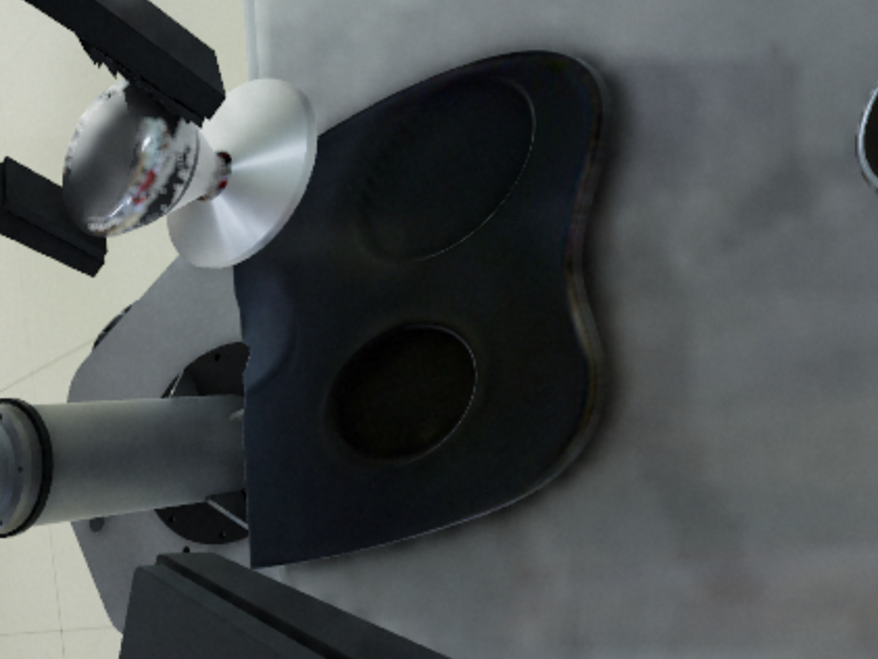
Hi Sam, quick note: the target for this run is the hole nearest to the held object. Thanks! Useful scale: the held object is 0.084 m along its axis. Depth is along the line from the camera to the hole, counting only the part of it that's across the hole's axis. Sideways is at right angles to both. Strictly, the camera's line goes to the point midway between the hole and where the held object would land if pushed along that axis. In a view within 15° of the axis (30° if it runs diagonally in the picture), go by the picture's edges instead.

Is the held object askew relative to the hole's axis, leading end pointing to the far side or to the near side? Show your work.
If it were straight, the held object would be seen about 38° from end-on
It's seen about 34° from end-on
Its tail end leans 38 - 34 = 4° to the near side, so its leading end points to the far side
=> far side

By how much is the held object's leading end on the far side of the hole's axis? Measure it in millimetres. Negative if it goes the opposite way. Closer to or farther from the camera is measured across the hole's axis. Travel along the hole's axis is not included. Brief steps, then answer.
Leading end at (239, 180), hole at (435, 174)
Gap along the axis ≈ 118.0 mm
Pushed straight in, it lands at (398, 204)
Its miss has a component of 18.7 px to the far side
Scale that way ≈ 2.11 px/mm
Offset = 18.7 / 2.11 = 8.9 mm
=> +8.9
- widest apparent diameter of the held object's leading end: 203 px
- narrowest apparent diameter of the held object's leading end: 121 px
